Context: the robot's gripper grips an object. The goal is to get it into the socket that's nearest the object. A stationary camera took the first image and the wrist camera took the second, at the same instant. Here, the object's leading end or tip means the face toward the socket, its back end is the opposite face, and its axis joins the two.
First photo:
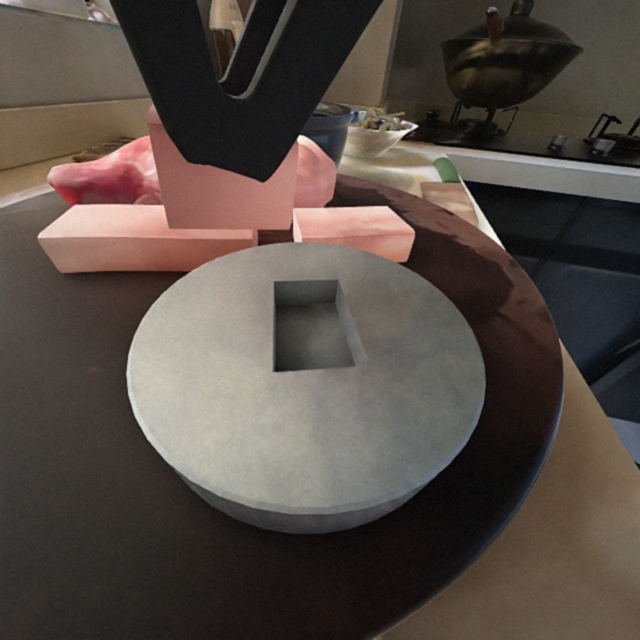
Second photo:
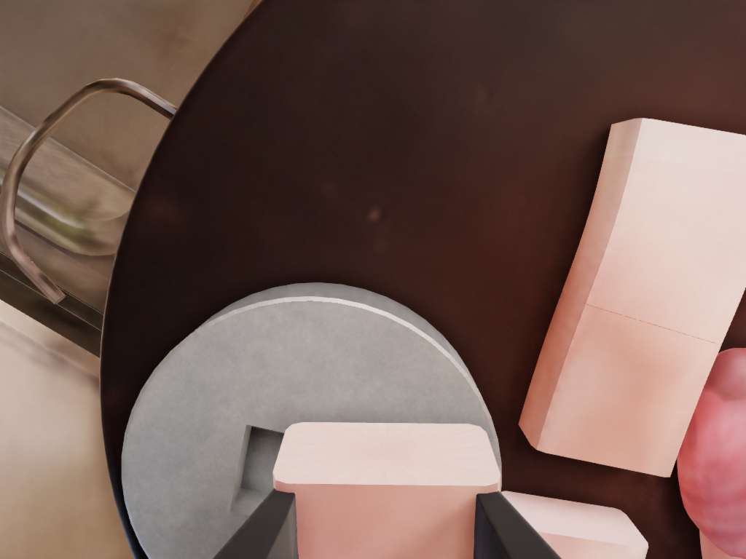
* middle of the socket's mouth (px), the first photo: [313, 317]
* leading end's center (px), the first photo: [223, 201]
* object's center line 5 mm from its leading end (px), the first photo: [222, 180]
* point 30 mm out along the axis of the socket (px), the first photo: [319, 223]
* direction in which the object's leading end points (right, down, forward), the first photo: [-0.17, 0.74, 0.65]
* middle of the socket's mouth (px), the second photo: [311, 483]
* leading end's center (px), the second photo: [386, 474]
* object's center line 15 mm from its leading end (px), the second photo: [386, 527]
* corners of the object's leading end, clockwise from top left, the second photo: [290, 422], [480, 420], [476, 523], [298, 524]
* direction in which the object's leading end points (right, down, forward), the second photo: [0.01, -0.29, 0.96]
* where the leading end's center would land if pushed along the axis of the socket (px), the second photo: [383, 413]
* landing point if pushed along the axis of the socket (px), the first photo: [239, 291]

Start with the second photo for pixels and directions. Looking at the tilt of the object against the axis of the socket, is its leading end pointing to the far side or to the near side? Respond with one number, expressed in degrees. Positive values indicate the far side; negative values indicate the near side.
-7

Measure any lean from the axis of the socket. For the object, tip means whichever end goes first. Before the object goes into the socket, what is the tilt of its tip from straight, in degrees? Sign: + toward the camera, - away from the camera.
+7°

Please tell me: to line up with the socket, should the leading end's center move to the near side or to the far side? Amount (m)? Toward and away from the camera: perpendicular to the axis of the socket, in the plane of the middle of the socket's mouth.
far side, 0.0216 m

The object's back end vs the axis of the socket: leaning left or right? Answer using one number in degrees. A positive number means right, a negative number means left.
0

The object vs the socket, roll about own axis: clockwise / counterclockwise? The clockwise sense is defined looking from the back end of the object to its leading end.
counterclockwise

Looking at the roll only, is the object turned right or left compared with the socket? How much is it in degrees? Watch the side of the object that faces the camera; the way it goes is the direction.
left, 13°
